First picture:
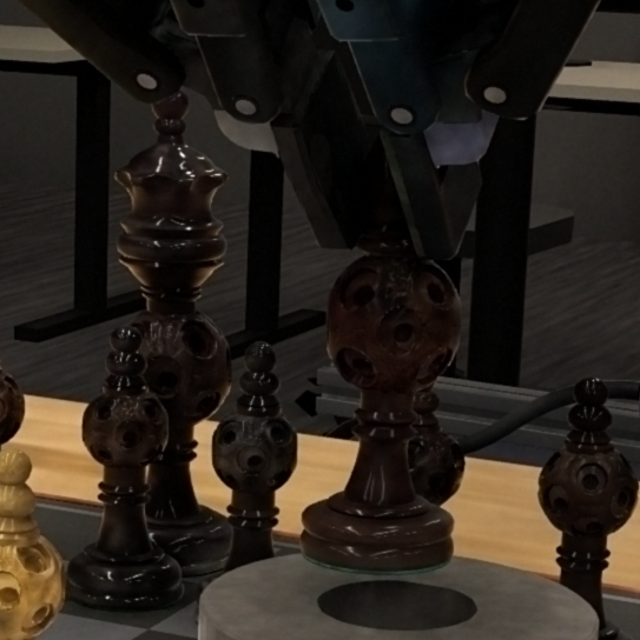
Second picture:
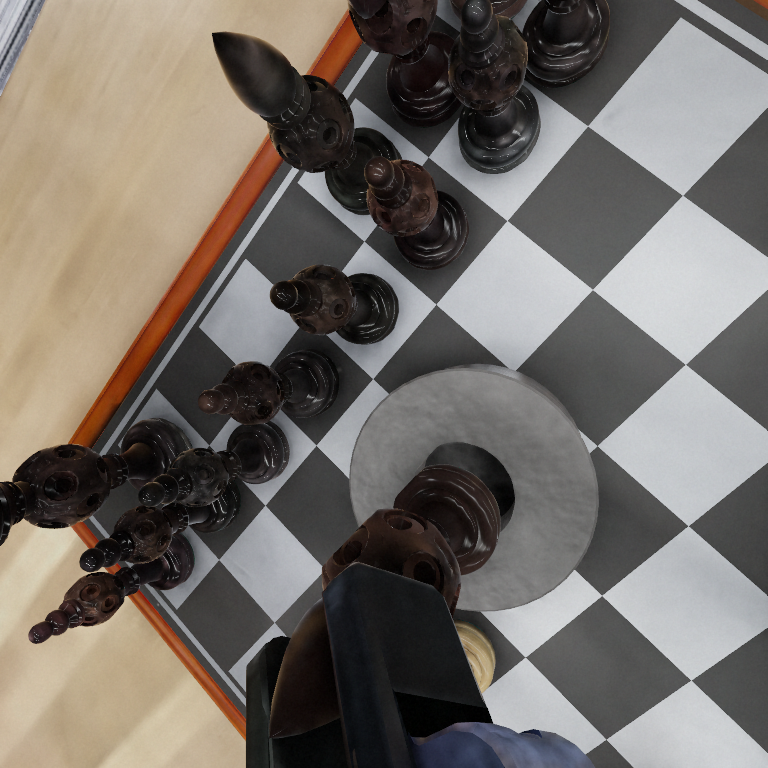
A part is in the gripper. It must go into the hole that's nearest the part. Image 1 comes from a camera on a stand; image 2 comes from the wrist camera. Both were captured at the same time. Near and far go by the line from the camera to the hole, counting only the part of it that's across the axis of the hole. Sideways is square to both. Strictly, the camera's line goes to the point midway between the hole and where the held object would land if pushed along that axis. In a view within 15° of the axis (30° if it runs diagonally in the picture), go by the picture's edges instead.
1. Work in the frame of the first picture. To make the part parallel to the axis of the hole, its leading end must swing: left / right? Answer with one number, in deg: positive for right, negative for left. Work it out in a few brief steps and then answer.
Leading end at (375, 558)
50 mm back along its center line: (391, 308)
If it were straight, that would be at (386, 310)
The difference has a component of 3.9 px right
At about 5.17 px/mm, that's 3.9 / 5.17 = 0.8 mm
Its back end leans asin(0.8 / 50) = 1° that way, so its leading end points left
Answer: 1
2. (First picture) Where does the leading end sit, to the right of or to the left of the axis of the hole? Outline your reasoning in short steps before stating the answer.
Leading end at (375, 558), hole at (398, 604)
Gap along the axis ≈ 9.2 mm
Pushed straight in, it lands at (372, 602)
Its miss has a component of 25.2 px left
Scale that way ≈ 5.04 px/mm
Offset = 25.2 / 5.04 = 5.0 mm
Answer: left
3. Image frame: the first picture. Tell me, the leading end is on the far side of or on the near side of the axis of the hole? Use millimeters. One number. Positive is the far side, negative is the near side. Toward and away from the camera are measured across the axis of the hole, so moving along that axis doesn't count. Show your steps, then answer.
The first picture: leading end at (375, 558), hole at (398, 604)
The second picture: leading end at (450, 514), hole at (463, 492)
Let g be the gap along the axis, d the offset away from the first picture's camera, and s the offset to the right in the first picture
s ≈ -5.0 mm
In the first picture it looks 9.0 mm out along the axis: 0.95 g + 0.3 d = 9.0
In the second picture it looks -0.5 mm across the axis (right is positive): -1.0 d - 0.06 s = -0.5
Solving: g = 9.2 mm, d = 0.8 mm
Answer: 0.8
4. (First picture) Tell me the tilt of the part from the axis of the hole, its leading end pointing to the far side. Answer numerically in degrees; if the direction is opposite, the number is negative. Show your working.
If it were straight, the part would be seen about 74° from end-on
It's seen about 78° from end-on
Its back end leans 78 - 74 = 4° to the far side, so its leading end points to the near side
Answer: -4
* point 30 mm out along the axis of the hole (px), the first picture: (405, 459)
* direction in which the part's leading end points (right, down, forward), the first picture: [-0.05, 0.98, 0.17]
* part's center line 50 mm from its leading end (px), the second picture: (391, 587)
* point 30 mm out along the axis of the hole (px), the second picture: (445, 527)
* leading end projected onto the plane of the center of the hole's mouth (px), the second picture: (455, 504)
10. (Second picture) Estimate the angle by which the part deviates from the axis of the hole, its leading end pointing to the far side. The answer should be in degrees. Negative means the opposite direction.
1
